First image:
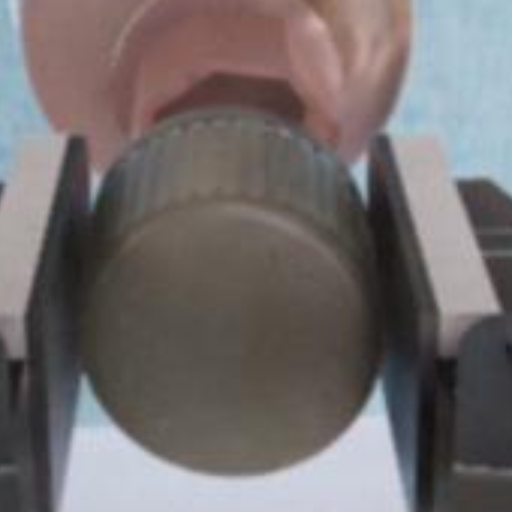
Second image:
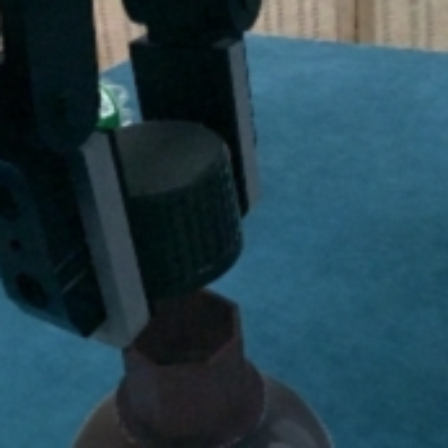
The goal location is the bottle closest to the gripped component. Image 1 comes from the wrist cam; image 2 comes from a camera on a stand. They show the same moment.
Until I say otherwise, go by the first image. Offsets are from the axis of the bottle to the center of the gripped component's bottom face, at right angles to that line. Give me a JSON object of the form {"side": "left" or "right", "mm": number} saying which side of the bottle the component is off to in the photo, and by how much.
{"side": "left", "mm": 2.1}
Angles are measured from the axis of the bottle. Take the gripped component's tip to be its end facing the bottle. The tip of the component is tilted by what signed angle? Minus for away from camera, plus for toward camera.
-2°
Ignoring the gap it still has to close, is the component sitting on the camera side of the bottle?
Yes
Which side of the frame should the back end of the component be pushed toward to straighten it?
Right
